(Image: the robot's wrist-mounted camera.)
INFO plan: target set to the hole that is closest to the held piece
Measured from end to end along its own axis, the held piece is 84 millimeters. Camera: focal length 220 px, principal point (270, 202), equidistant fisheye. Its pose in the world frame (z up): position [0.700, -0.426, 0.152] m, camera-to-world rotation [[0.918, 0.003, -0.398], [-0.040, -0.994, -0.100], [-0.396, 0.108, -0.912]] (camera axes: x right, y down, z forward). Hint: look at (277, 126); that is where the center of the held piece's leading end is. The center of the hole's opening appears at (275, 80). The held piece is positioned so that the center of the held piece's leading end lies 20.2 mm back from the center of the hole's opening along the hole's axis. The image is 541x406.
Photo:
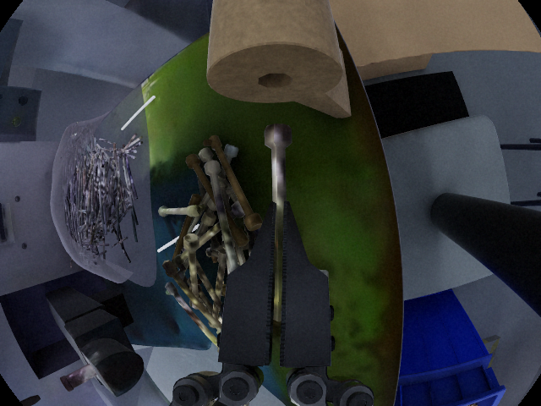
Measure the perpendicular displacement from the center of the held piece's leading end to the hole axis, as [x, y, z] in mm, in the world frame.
[0.1, 0.0, 0.3]
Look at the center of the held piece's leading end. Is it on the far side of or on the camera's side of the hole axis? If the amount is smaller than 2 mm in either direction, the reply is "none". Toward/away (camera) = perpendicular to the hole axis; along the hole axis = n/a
none
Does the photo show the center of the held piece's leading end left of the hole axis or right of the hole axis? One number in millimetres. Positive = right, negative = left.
0
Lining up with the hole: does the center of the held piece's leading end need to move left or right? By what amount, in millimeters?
0 mm
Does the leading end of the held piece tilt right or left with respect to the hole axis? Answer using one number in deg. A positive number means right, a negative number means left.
1
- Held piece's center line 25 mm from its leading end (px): (279, 189)
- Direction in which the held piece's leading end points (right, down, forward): [-0.02, -1.00, -0.09]
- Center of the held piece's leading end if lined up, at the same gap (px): (277, 126)
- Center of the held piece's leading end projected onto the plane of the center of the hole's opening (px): (275, 81)
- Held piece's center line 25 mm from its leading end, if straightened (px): (280, 189)
